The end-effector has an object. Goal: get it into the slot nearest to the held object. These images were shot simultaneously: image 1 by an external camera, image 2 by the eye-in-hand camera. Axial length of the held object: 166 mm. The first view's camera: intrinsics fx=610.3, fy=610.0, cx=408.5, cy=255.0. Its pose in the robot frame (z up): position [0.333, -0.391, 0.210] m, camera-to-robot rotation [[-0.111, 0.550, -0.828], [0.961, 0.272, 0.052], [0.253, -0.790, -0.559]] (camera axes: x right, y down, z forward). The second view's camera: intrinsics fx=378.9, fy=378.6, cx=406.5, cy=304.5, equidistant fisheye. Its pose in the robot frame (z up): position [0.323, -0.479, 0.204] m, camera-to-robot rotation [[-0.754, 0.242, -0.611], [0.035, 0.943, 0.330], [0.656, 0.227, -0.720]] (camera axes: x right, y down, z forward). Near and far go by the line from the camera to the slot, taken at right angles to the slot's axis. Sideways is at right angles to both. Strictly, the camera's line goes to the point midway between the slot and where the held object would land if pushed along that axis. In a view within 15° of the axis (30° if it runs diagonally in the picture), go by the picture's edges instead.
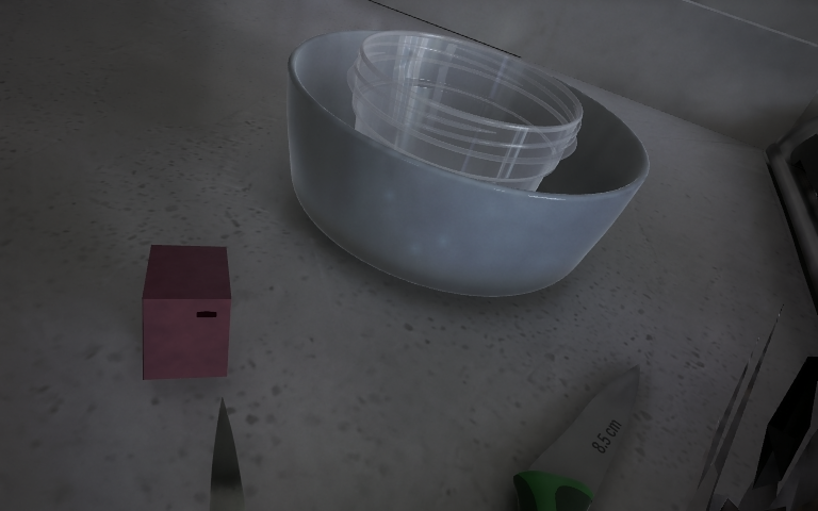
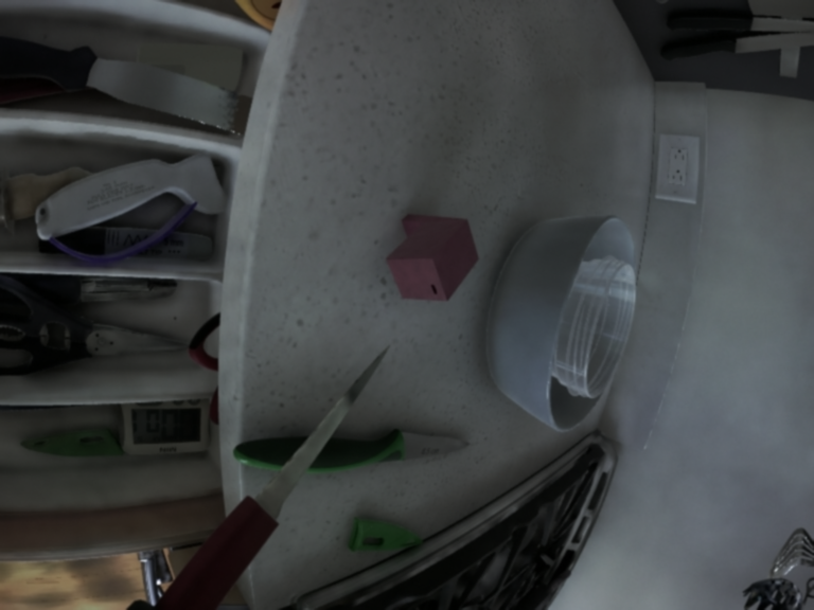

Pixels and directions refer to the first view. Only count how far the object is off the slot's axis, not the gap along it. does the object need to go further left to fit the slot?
yes
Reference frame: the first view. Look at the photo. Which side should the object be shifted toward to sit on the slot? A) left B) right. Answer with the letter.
A
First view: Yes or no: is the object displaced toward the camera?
No
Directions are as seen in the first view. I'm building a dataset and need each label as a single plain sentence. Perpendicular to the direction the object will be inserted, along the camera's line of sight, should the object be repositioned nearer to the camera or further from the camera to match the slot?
It should be repositioned nearer to the camera.
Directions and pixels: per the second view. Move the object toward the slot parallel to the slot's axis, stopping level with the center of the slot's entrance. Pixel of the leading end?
[430, 294]
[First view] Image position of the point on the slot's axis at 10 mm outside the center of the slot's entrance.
[207, 333]
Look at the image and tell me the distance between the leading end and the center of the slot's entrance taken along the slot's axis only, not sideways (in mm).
33.3
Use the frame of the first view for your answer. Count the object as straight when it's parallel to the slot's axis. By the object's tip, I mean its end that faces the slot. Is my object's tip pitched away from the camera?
Yes.
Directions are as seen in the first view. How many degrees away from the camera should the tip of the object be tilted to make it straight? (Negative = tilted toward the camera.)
-4°
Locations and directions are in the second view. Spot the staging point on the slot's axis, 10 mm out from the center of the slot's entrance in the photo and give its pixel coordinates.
[423, 303]
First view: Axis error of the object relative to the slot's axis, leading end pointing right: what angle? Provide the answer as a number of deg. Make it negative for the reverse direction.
0
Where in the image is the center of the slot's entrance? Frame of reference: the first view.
[206, 314]
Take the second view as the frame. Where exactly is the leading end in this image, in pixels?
[390, 344]
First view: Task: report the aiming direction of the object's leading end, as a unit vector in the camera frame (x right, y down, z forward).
[-0.30, -0.35, 0.89]
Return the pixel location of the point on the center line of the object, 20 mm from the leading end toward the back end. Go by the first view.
[224, 453]
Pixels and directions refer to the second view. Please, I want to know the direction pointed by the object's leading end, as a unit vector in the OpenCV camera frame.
[0.47, -0.60, 0.65]
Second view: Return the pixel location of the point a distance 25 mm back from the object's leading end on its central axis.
[355, 390]
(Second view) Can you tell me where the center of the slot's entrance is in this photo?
[434, 289]
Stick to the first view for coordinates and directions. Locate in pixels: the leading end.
[222, 397]
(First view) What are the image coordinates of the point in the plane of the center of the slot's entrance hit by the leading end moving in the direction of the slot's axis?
[218, 324]
